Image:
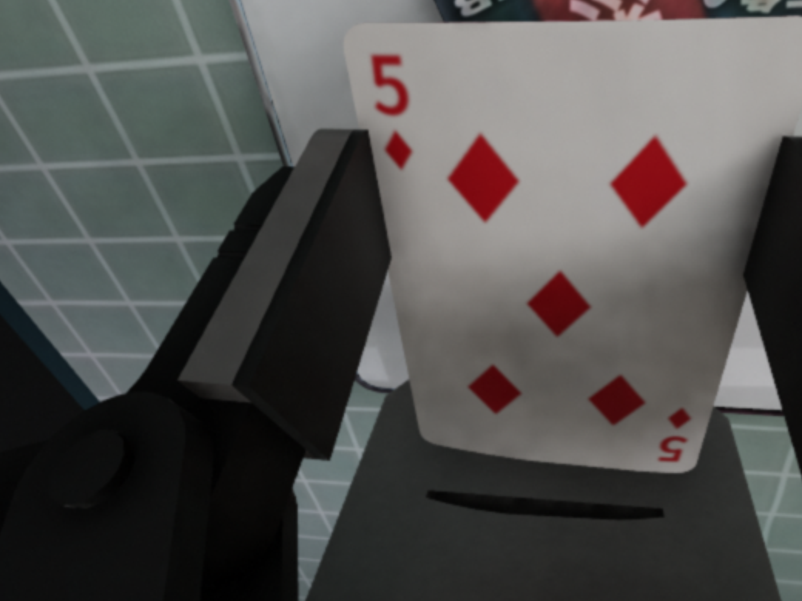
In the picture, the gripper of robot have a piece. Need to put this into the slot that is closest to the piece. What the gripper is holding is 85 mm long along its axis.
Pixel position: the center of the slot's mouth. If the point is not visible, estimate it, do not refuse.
[540, 507]

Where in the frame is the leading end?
[551, 459]

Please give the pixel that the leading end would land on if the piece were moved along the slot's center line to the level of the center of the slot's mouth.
[555, 530]

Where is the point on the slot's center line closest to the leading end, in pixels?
[534, 436]

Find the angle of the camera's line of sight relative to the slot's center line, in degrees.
27

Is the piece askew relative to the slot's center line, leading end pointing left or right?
Left

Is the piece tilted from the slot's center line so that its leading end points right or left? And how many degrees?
3 deg left

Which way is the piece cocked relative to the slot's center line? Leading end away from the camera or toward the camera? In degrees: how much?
0 deg

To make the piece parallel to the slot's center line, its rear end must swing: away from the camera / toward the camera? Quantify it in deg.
0 deg

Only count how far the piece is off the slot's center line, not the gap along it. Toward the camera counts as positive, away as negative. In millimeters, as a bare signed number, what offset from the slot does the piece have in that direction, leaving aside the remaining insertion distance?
5.2

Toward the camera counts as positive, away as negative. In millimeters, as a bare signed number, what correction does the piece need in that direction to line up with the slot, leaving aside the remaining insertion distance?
-5.2

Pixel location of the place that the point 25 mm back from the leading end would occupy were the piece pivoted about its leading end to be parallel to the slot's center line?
[547, 377]
